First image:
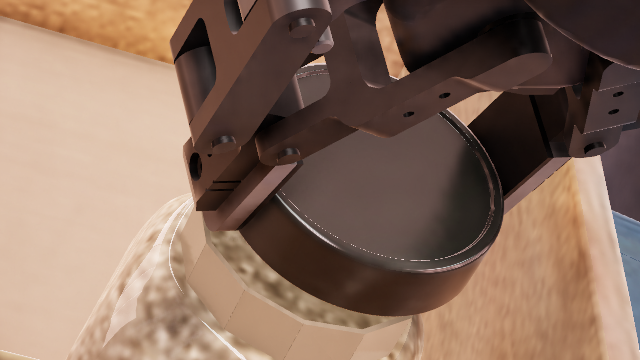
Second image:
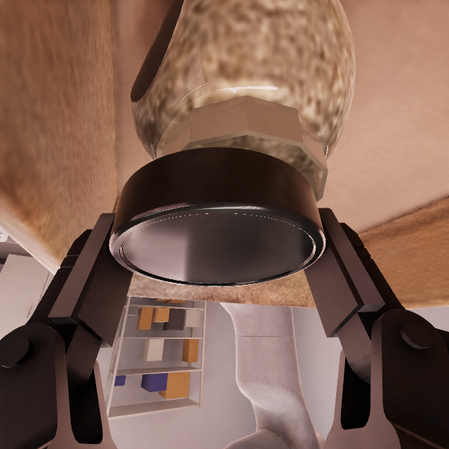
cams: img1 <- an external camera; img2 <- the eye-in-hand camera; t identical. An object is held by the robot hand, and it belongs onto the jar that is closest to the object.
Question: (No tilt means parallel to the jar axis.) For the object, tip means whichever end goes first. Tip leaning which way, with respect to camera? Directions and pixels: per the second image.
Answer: Away from the camera.

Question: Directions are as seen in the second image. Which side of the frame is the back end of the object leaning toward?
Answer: Right

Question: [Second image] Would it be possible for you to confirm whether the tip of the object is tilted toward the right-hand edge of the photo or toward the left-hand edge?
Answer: It is tilted toward the left-hand edge.

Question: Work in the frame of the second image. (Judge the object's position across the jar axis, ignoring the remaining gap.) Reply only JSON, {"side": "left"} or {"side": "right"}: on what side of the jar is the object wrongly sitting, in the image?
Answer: {"side": "left"}

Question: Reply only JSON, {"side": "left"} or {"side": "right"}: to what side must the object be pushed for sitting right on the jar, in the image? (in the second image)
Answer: {"side": "right"}

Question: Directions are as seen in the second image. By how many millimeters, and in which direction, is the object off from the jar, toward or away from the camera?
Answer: 3 mm away from the camera
